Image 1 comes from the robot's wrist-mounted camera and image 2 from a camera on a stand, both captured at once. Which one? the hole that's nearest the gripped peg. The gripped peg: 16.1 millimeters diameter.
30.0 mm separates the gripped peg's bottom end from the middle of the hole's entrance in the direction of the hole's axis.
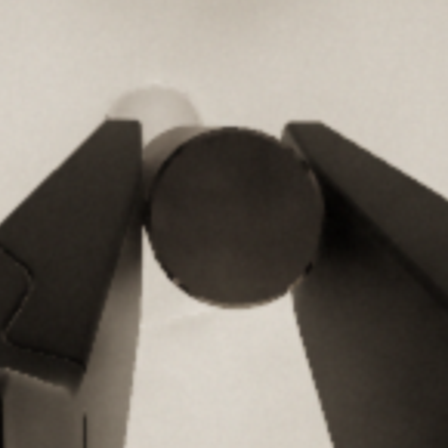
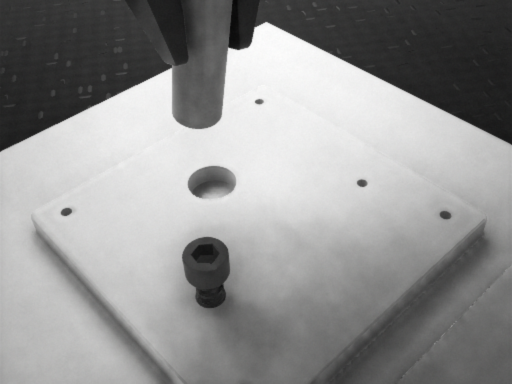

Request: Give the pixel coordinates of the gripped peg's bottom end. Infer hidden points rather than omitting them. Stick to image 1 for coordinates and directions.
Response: (190, 183)

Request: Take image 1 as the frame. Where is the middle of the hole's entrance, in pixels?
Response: (153, 133)

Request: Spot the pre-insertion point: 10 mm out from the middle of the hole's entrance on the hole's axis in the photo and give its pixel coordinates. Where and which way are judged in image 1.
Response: (160, 143)

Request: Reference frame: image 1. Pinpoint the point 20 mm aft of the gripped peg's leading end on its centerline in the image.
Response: (204, 194)

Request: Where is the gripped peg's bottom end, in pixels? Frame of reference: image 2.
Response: (197, 112)

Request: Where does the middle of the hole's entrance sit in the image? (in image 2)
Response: (212, 181)

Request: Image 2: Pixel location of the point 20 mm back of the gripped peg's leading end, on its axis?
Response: (199, 62)

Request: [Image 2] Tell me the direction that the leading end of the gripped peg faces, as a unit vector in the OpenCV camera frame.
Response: [-0.11, 0.64, 0.76]

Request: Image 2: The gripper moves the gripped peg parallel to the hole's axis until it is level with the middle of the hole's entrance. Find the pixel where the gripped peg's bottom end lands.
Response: (205, 180)

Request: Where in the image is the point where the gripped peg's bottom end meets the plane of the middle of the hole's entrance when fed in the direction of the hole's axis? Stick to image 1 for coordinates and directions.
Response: (163, 144)

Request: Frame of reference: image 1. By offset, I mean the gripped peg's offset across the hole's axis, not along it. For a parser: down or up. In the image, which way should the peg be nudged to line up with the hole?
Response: up

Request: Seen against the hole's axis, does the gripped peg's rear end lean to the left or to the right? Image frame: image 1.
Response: Left

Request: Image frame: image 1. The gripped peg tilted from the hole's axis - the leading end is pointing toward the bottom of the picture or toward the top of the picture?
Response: Down

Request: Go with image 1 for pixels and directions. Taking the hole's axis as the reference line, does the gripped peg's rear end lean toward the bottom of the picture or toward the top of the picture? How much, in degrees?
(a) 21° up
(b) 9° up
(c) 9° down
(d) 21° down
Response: b

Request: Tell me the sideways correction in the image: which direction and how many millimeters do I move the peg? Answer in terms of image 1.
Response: Left, 1.7 mm

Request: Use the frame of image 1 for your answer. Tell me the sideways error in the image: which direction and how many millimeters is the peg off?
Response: Right, 1.7 mm

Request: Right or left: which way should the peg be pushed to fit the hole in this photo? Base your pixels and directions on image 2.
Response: It should be pushed to the right.

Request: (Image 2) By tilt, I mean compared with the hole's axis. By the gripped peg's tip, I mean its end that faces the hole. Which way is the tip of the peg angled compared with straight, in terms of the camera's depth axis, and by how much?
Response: Away from the camera, 7°

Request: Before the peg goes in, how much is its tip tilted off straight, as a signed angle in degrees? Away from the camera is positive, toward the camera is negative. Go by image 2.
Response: +7°
